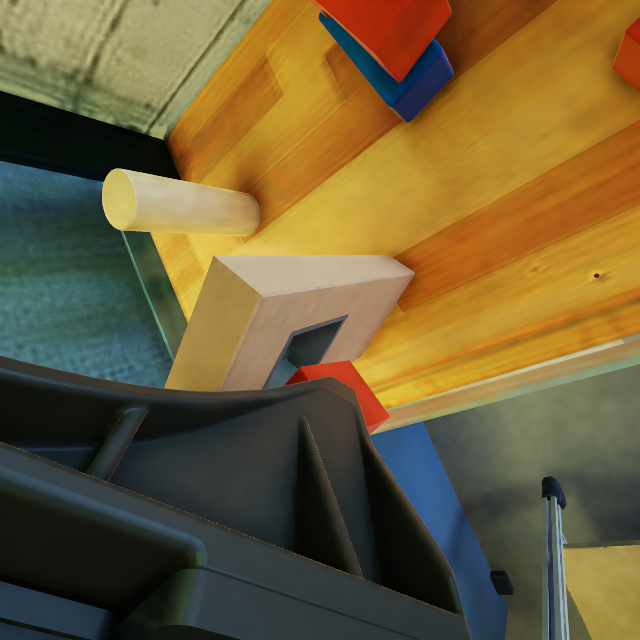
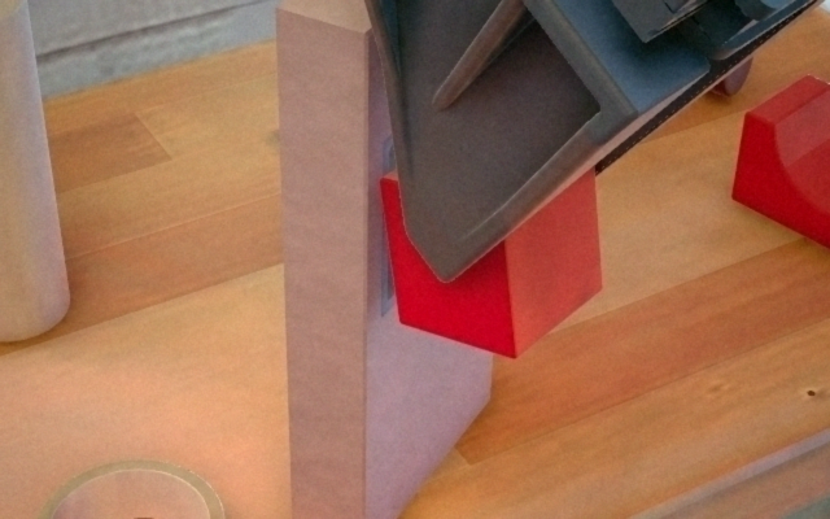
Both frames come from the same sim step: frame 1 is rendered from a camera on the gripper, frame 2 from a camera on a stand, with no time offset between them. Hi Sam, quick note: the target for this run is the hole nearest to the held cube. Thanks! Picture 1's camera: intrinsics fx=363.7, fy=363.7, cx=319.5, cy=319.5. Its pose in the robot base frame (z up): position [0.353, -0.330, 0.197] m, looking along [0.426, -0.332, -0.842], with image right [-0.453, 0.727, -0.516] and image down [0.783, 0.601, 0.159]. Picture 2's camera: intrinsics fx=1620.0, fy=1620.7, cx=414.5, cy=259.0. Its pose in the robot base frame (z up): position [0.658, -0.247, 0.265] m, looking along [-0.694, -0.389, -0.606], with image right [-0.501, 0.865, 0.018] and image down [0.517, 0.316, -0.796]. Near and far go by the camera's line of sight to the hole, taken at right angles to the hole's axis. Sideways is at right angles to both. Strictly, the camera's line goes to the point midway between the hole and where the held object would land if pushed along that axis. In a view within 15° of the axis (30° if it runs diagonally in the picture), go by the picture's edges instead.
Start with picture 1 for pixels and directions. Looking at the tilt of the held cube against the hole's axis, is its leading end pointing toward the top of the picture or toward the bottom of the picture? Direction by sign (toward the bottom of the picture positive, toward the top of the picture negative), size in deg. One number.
-14

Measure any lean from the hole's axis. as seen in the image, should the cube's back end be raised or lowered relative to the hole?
it should be raised.

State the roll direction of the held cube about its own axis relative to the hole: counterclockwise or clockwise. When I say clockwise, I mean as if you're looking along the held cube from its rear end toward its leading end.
Clockwise

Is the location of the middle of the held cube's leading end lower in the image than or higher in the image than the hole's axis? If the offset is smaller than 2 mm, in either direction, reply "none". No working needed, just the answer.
Lower

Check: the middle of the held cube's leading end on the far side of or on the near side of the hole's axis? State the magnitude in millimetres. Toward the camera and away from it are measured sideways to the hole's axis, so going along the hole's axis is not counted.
6 mm to the far side

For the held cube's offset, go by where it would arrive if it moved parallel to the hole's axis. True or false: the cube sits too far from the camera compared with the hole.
True

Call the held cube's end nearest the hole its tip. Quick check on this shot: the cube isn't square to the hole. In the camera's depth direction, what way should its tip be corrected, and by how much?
Toward the camera, 4°

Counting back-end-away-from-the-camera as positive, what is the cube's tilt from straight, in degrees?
-4 degrees
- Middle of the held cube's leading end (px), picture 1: (305, 385)
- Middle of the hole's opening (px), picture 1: (302, 360)
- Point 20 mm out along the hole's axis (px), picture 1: (341, 394)
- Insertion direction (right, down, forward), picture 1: [-0.74, -0.59, 0.34]
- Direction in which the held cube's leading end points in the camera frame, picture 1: [-0.54, -0.73, 0.42]
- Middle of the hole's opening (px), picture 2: (430, 184)
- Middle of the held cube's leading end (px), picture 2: (435, 220)
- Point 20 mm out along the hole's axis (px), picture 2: (522, 214)
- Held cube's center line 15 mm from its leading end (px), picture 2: (498, 237)
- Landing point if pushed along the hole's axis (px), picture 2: (409, 211)
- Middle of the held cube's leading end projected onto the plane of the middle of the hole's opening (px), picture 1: (295, 375)

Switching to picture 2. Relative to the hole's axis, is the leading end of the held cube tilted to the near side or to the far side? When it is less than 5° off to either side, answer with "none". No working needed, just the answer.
Far side

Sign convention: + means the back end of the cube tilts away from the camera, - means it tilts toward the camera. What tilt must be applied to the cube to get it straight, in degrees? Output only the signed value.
+15

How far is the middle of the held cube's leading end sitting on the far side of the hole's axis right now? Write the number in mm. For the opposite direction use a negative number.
-6
